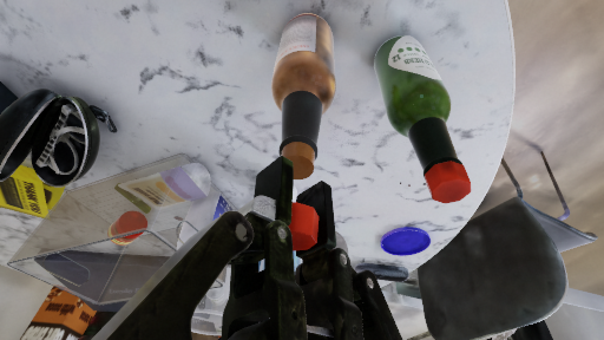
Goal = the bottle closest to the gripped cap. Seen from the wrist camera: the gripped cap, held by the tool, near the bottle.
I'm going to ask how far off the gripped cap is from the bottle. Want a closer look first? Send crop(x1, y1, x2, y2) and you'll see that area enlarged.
crop(220, 80, 390, 250)
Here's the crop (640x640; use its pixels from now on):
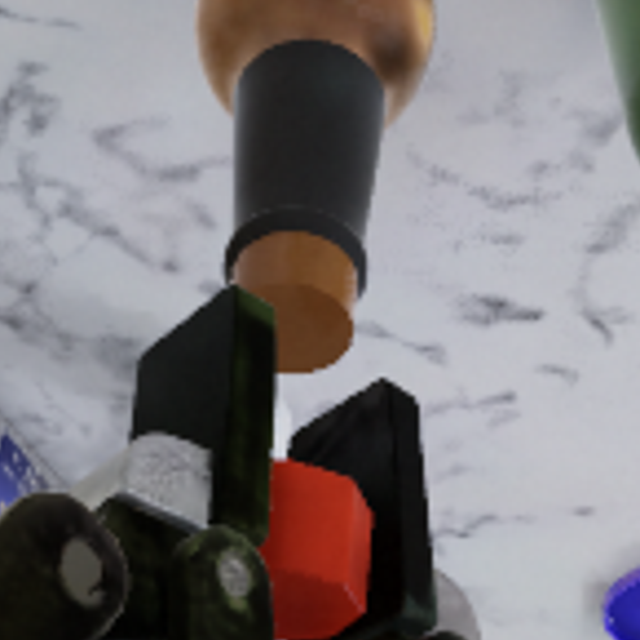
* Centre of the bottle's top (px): (290, 330)
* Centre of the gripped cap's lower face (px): (278, 506)
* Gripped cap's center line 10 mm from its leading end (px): (273, 577)
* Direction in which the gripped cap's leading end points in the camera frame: [0.04, -0.80, 0.60]
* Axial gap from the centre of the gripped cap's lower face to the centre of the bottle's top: 36.7 mm
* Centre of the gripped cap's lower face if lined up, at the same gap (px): (274, 525)
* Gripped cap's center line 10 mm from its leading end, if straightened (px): (272, 571)
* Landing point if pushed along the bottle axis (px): (293, 311)
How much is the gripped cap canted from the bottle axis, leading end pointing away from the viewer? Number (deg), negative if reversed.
-7.9
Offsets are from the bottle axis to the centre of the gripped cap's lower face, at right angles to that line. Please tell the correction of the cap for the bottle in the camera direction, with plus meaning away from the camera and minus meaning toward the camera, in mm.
+4.3 mm
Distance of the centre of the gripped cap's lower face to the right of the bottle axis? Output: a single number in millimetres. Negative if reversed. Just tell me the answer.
+0.3
